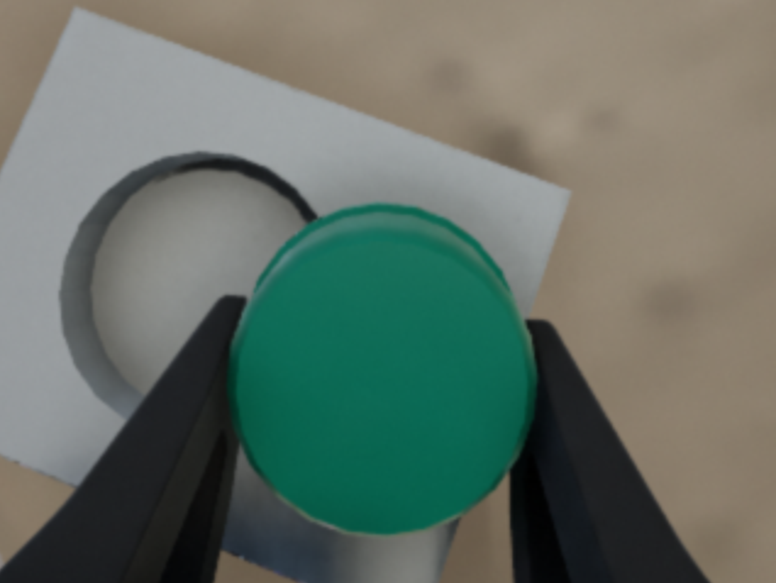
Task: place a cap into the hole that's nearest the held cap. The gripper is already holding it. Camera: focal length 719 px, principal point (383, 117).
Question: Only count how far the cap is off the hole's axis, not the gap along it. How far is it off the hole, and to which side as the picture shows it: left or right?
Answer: 27.7 mm to the right
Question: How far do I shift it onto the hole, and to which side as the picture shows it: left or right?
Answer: 27.7 mm to the left
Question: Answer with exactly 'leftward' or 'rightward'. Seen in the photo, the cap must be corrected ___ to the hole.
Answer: leftward
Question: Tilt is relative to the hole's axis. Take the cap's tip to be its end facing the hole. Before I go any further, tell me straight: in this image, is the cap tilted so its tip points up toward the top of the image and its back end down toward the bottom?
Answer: Yes
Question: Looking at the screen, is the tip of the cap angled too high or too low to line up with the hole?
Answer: Too high
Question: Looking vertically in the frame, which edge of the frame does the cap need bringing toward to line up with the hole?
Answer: The top edge
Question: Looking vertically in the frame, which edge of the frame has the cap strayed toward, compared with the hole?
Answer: The bottom edge
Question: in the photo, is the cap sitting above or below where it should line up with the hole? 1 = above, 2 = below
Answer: 2
